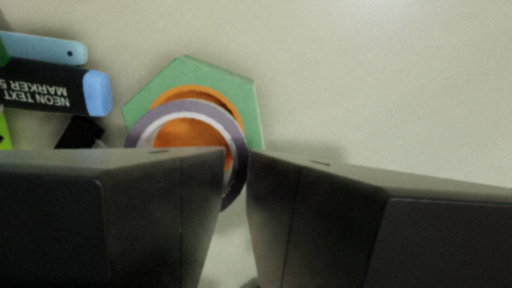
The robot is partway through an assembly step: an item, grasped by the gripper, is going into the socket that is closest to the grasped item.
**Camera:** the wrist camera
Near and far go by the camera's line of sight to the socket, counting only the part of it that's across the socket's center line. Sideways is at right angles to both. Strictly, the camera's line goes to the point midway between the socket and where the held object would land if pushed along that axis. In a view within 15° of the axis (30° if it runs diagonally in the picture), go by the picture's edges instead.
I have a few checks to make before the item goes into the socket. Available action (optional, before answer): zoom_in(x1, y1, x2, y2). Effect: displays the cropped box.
zoom_in(110, 10, 320, 220)
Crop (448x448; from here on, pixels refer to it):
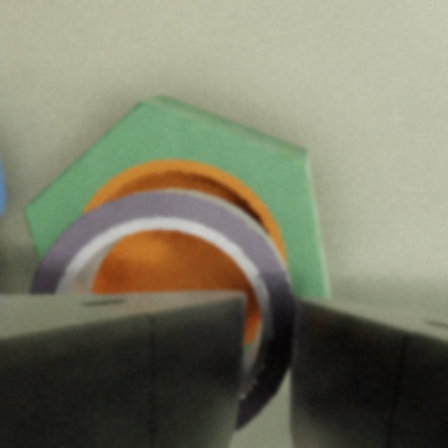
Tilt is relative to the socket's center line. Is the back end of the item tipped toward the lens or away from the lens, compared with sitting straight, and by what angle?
Toward the lens, 11°
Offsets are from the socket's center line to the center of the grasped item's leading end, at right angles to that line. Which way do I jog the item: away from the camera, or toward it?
away
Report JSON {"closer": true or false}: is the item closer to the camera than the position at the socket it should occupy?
{"closer": true}
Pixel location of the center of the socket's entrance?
(180, 266)
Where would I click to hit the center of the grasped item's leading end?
(177, 304)
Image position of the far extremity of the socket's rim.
(135, 339)
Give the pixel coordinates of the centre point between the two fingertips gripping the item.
(275, 319)
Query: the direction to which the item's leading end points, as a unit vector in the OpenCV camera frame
[-0.07, -0.17, 0.98]
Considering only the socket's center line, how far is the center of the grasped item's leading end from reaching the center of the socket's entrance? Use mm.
37.5 mm
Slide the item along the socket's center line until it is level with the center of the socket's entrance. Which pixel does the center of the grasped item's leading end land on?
(213, 240)
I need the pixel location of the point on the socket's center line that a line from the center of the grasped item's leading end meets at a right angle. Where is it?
(133, 338)
